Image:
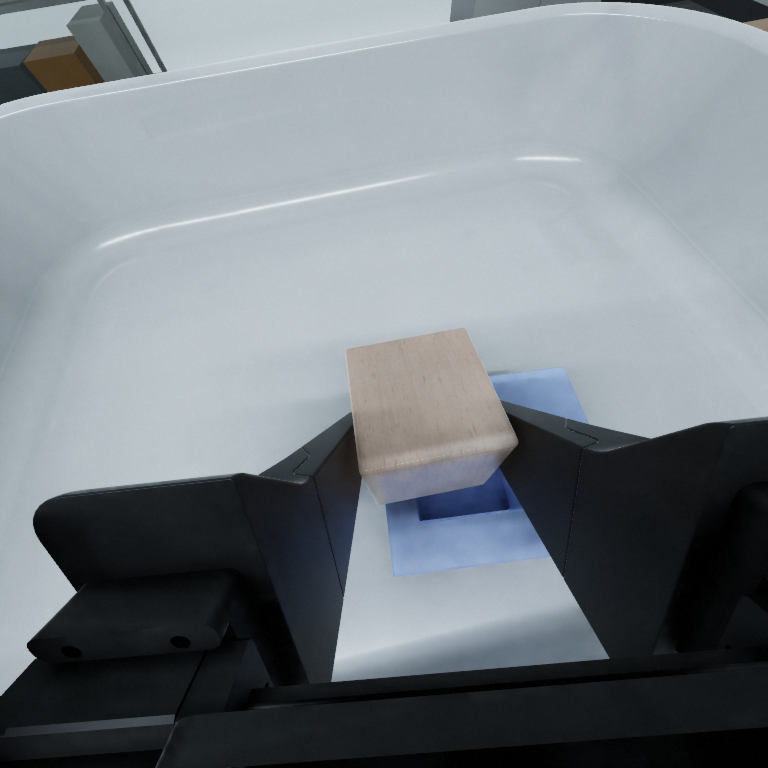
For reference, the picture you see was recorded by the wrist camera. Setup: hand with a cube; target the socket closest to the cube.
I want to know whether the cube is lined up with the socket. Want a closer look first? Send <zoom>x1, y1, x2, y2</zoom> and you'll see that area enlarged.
<zoom>220, 260, 620, 660</zoom>
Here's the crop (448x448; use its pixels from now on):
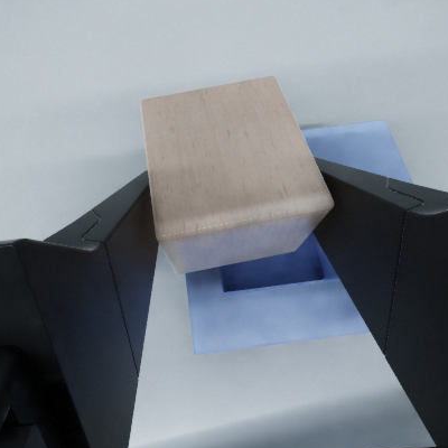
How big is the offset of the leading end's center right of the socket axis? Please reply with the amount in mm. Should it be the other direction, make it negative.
-22
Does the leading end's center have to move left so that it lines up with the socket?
no
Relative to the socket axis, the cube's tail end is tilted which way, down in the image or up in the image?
up
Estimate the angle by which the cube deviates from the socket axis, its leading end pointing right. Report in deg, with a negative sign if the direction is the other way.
1.4
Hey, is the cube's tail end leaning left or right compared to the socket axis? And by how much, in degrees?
left, 1.4°
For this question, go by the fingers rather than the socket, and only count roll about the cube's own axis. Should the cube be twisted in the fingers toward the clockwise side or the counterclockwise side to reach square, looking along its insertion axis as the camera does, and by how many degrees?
the clockwise side, 5.1 degrees
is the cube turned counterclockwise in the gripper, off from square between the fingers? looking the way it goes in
yes
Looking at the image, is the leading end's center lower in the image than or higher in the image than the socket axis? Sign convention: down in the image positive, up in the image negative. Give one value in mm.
-5
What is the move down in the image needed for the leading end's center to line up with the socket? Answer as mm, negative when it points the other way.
5
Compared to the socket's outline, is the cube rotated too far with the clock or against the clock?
against
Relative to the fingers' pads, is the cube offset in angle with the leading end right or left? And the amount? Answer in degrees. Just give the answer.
left, 0.4°
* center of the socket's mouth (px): (271, 221)
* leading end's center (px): (221, 204)
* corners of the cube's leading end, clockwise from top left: (159, 165), (258, 146), (297, 251), (175, 276)
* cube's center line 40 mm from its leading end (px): (224, 153)
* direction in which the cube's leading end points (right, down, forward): [0.08, 0.55, 0.83]
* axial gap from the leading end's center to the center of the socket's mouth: 12 mm
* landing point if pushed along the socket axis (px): (220, 210)
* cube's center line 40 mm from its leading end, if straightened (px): (228, 173)
